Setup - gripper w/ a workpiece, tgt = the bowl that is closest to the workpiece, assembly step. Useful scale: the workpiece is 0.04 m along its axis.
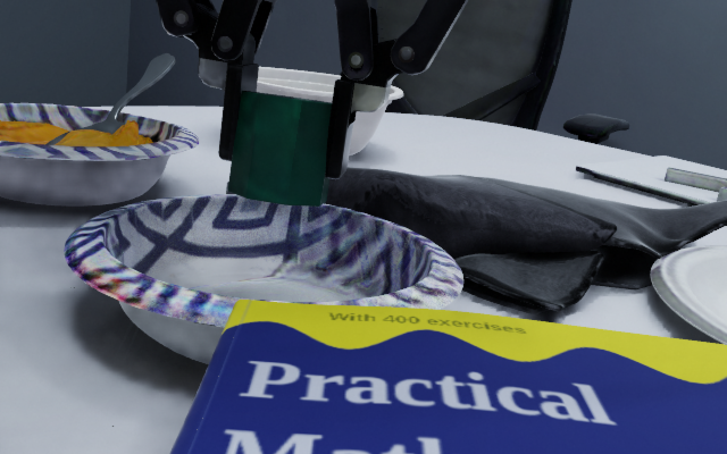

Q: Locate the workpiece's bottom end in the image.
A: (277, 197)

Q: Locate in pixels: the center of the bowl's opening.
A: (272, 240)

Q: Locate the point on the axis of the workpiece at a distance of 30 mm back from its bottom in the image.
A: (287, 121)

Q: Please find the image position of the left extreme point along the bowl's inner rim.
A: (107, 224)

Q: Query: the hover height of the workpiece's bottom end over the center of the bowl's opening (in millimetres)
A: 16 mm

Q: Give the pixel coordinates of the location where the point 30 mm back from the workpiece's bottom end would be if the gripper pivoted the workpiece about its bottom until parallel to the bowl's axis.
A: (285, 122)

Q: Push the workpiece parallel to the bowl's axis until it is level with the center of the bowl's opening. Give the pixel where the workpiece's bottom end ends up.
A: (273, 235)

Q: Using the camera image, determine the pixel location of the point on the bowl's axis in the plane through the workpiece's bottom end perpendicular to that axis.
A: (276, 201)

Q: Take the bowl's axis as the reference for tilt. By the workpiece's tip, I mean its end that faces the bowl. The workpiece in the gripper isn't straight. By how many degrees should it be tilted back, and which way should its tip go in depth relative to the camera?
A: 7°, tip away from the camera

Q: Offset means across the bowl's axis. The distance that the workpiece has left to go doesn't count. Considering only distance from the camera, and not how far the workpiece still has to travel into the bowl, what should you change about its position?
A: Move it closer to the camera

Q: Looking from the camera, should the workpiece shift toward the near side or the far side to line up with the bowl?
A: Near side
